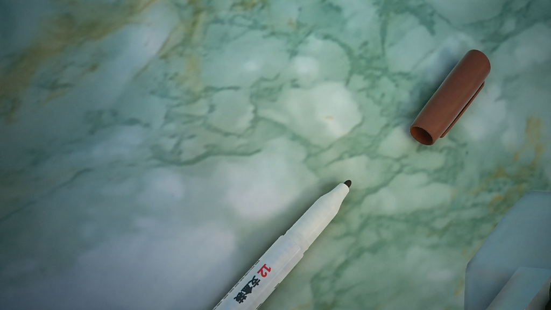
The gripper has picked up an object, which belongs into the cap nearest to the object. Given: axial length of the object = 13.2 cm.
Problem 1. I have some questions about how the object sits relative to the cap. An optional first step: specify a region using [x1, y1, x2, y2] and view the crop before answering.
[270, 50, 500, 280]
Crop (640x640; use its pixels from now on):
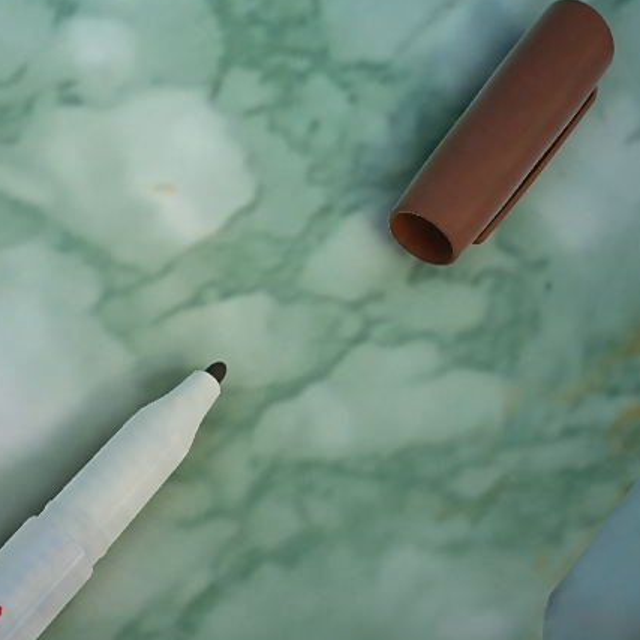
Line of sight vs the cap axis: 60 degrees

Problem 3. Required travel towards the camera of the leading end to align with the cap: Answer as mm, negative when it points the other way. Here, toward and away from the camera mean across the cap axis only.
0
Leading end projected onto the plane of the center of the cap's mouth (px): [362, 191]
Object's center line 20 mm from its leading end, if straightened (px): [130, 480]

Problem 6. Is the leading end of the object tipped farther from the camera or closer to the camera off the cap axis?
Farther

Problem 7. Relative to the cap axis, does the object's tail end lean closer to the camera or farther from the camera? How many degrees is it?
4 degrees closer
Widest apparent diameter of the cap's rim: 72 px
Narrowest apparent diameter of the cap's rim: 36 px
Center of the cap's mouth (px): [421, 238]

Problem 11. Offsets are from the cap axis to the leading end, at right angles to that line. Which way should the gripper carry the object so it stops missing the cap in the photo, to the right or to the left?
It should carry it to the right.

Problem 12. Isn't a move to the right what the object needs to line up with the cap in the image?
Yes
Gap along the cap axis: 32 mm
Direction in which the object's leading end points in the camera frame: [0.64, -0.65, 0.41]
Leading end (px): [224, 363]
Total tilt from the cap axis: 5 degrees
